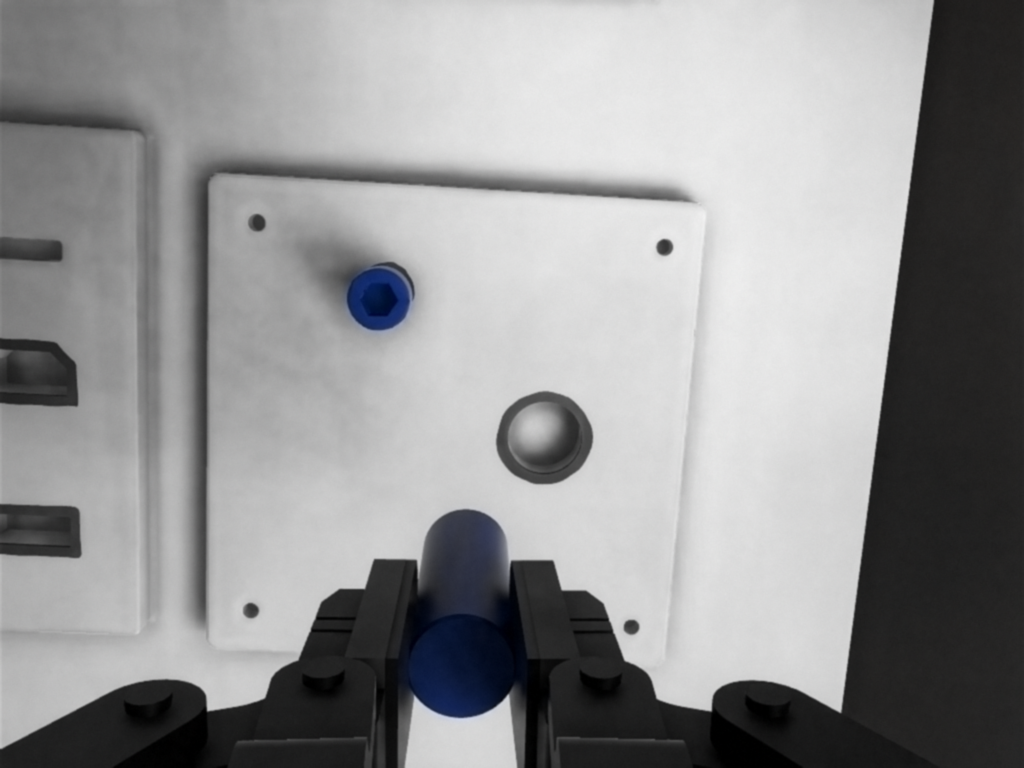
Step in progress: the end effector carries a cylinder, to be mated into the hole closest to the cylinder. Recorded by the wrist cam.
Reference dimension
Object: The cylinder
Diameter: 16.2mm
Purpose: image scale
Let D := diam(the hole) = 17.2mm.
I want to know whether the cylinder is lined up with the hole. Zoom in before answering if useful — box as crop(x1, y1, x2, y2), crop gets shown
crop(270, 320, 670, 720)
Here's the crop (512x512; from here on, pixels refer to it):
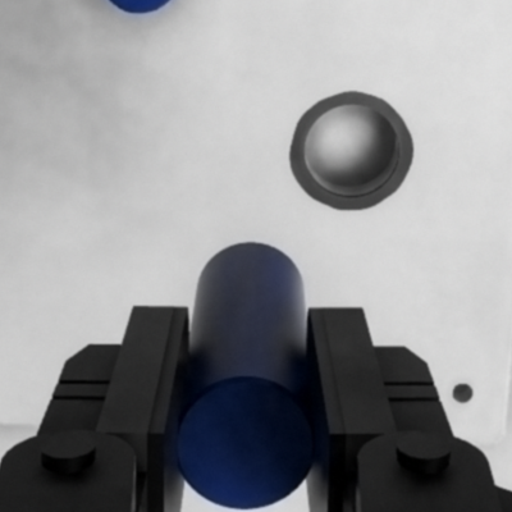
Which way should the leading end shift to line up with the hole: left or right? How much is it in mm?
right, 18.7 mm
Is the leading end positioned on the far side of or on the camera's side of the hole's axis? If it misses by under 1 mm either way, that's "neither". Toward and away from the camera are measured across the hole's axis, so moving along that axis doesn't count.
far side
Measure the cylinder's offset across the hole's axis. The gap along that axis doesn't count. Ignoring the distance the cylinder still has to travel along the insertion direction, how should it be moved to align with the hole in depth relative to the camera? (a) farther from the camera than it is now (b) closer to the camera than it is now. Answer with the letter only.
b
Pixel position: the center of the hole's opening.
(351, 151)
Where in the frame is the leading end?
(250, 292)
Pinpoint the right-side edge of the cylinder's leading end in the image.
(304, 287)
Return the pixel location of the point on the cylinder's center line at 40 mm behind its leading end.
(246, 410)
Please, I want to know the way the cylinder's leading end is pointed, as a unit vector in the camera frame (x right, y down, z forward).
[-0.03, -0.19, 0.98]
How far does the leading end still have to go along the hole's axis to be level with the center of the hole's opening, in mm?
Can't tell exactly from nearly end-on: probably 35 to 59 mm. A side view would settle it.
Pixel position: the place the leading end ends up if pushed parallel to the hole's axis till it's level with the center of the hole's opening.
(254, 219)
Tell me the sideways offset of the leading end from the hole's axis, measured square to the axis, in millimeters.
21.7 mm
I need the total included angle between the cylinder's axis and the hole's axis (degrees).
0°
